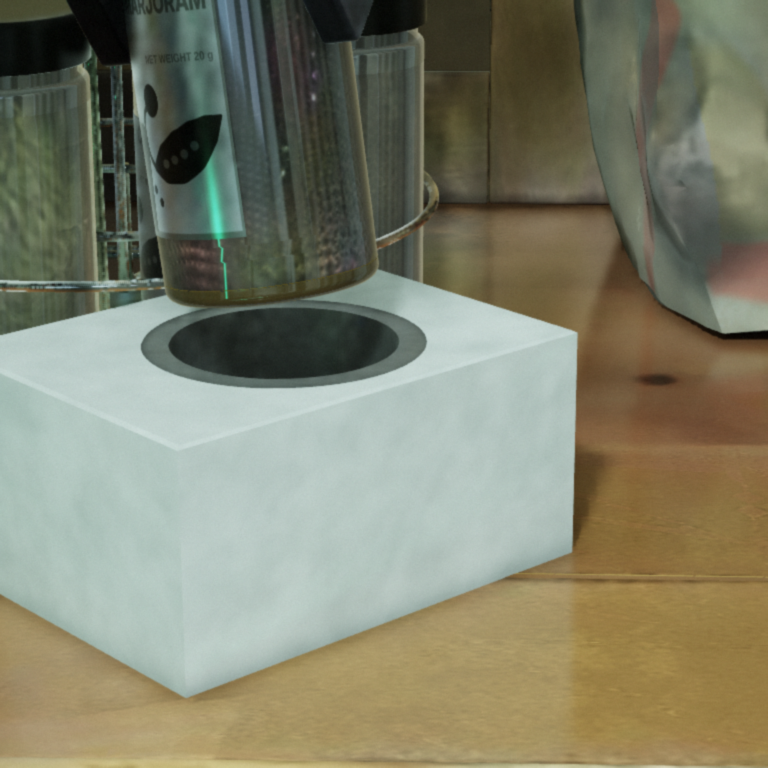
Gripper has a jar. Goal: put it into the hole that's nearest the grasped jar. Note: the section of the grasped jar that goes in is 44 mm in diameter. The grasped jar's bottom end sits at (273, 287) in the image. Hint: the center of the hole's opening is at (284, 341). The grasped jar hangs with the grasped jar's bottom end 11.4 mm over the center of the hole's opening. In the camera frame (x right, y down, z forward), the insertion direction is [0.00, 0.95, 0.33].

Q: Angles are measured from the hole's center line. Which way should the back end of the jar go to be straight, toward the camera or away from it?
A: Toward the camera, by 7.0°.
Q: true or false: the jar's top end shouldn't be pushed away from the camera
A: true
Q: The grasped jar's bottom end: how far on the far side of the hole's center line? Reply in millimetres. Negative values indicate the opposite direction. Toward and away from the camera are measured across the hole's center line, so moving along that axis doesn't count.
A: 1
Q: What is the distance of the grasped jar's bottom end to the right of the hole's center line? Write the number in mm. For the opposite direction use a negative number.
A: -2
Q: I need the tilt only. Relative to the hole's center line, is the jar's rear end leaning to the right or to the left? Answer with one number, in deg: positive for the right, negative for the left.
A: -6.5
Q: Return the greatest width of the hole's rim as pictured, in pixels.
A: 230 px
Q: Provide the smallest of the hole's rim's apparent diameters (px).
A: 71 px
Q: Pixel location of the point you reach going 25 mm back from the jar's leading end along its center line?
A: (257, 165)
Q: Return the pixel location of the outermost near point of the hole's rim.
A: (285, 379)
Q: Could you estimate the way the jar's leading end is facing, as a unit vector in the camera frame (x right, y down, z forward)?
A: [0.12, 0.97, 0.21]
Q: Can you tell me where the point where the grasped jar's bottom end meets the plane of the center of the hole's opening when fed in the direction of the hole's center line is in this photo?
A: (274, 340)
